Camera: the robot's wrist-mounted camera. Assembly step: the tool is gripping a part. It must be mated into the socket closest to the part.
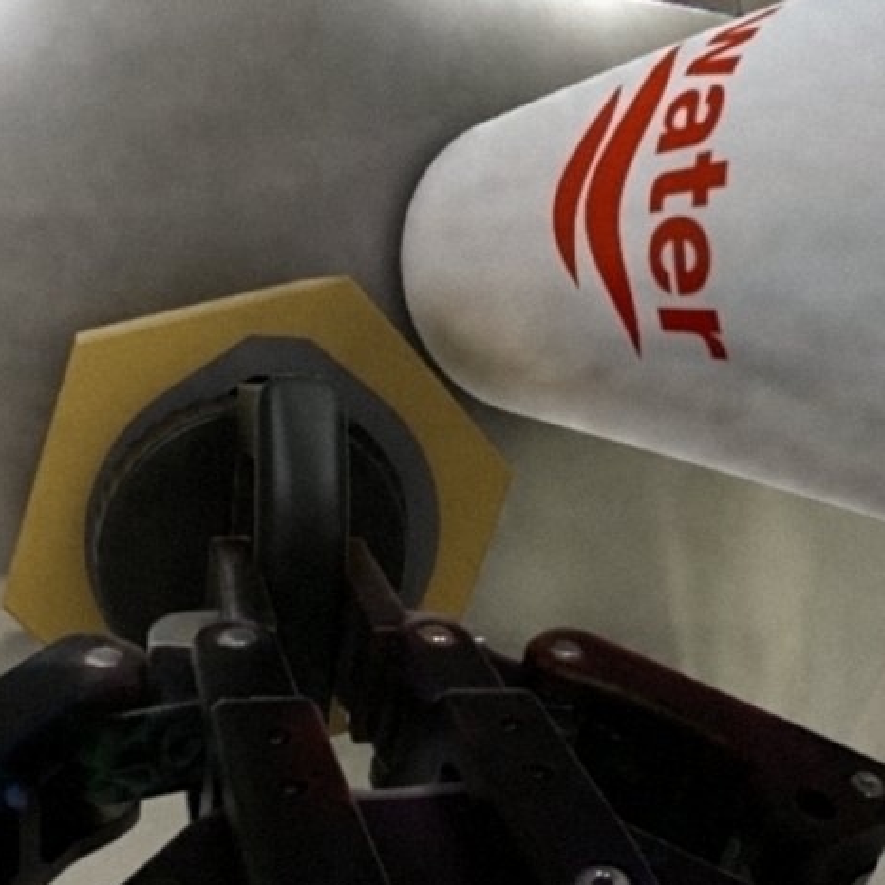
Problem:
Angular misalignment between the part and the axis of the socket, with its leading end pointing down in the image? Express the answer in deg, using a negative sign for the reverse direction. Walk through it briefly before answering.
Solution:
Leading end at (240, 538)
50 mm back along its center line: (282, 610)
If it were straight, that would be at (285, 607)
The difference has a component of 2.5 px down in the image
At about 5.15 px/mm, that's 2.5 / 5.15 = 0.5 mm
Its back end leans asin(0.5 / 50) = 1° that way, so its leading end points up in the image
Answer: -1
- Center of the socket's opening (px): (267, 541)
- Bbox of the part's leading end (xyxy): [93, 392, 381, 673]
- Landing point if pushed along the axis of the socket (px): (239, 537)
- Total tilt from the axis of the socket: 1°
